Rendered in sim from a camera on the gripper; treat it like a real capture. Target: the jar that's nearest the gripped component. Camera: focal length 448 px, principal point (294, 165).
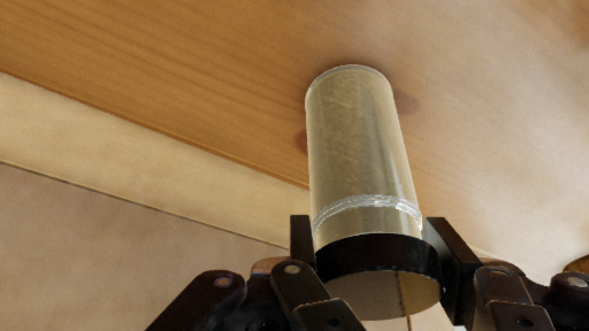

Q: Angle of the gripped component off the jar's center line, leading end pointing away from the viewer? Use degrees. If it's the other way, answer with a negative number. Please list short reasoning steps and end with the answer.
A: If it were straight, the gripped component would be seen about 65° from end-on
It's seen about 65° from end-on
Its rear end leans 65 - 65 = 0°
Final answer: 0
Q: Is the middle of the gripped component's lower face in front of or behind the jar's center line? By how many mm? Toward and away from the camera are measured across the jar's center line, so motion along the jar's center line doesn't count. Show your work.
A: Leading end at (372, 264), jar at (370, 258)
Gap along the axis ≈ 7.9 mm
Pushed straight on, it lands at (369, 244)
Its miss has a component of 13.9 px toward the viewer
Scale that way ≈ 1.24 px/mm
Offset = 13.9 / 1.24 = 11.2 mm
Final answer: 11.2 mm in front
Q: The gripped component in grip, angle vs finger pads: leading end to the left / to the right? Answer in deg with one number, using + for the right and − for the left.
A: 0
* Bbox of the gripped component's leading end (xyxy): [308, 232, 438, 289]
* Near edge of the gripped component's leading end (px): (368, 232)
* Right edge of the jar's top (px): (425, 252)
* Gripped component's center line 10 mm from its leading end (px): (375, 291)
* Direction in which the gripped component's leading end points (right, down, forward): [0.00, -0.79, 0.62]
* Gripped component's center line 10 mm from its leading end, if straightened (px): (376, 291)
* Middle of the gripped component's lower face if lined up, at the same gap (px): (373, 277)
